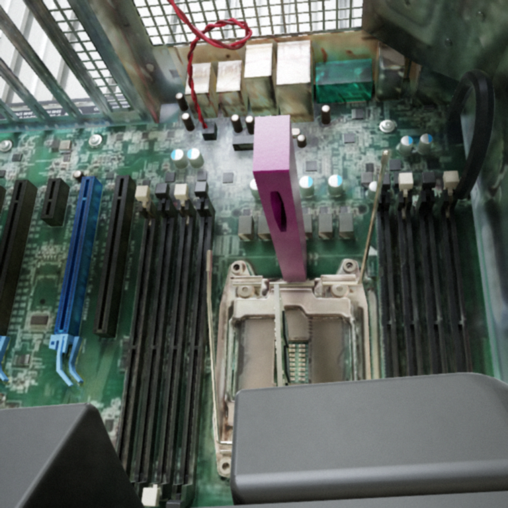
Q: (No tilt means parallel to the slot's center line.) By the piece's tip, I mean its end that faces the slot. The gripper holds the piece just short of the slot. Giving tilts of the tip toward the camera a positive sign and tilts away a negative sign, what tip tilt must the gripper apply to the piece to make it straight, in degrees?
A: +9°
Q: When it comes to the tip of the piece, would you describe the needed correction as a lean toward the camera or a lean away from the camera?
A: Toward
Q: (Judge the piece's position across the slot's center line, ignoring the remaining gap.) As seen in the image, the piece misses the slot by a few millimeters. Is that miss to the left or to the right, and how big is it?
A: To the right, 1 mm
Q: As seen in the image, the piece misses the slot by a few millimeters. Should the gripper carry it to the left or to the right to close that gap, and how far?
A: To the left, 1 mm
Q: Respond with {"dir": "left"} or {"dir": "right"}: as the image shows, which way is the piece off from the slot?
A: {"dir": "right"}
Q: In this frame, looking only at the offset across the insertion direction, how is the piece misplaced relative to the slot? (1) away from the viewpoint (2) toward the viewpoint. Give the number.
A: 2
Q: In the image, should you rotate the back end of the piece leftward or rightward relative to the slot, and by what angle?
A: Leftward, 3°
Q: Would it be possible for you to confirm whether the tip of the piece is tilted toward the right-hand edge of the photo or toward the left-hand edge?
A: It is tilted toward the left-hand edge.
